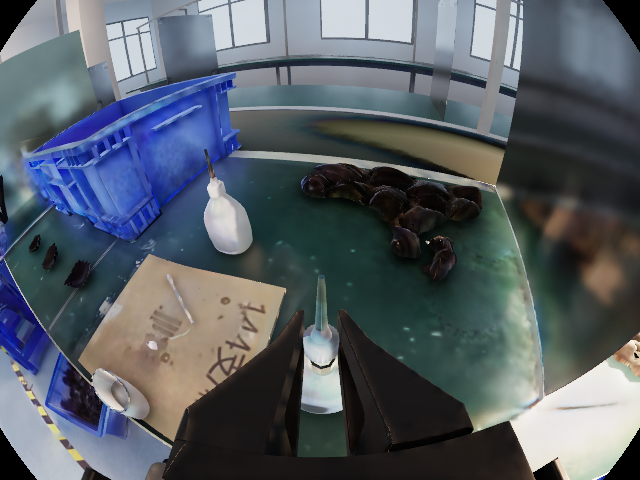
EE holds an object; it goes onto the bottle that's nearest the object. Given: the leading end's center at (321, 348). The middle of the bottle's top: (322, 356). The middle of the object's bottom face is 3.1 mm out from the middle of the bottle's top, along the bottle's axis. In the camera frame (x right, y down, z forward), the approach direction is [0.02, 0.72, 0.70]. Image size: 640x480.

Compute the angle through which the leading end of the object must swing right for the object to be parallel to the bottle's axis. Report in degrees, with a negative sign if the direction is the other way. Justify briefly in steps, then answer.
Leading end at (321, 348)
30 mm back along its center line: (321, 308)
If it were straight, that would be at (319, 317)
The difference has a component of 2.2 px right
At about 2.74 px/mm, that's 2.2 / 2.74 = 0.8 mm
Its upper end leans asin(0.8 / 30) = 2° that way, so its leading end points left
=> 2
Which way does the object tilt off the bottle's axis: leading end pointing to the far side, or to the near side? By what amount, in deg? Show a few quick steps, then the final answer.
If it were straight, the object would be seen about 22° from end-on
It's seen about 30° from end-on
Its upper end leans 30 - 22 = 8° to the far side, so its leading end points to the near side
=> 8° to the near side
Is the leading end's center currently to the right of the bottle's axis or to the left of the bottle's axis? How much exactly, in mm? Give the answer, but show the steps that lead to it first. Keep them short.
Leading end at (321, 348), bottle at (322, 356)
Gap along the axis ≈ 3.1 mm
Pushed straight on, it lands at (321, 350)
Its miss has a component of 0.8 px left
Scale that way ≈ 2.15 px/mm
Offset = 0.8 / 2.15 = 0.4 mm
=> 0.4 mm left
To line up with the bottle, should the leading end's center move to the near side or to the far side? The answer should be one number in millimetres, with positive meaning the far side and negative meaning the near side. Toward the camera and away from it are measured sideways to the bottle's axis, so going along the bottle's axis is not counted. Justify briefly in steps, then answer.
Leading end at (321, 348), bottle at (322, 356)
Gap along the axis ≈ 3.1 mm
Pushed straight on, it lands at (321, 350)
Its miss has a component of 6.3 px to the far side
Scale that way ≈ 1.95 px/mm
Offset = 6.3 / 1.95 = 3.2 mm
=> -3.2
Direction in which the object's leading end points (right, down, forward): [0.00, 0.81, 0.59]
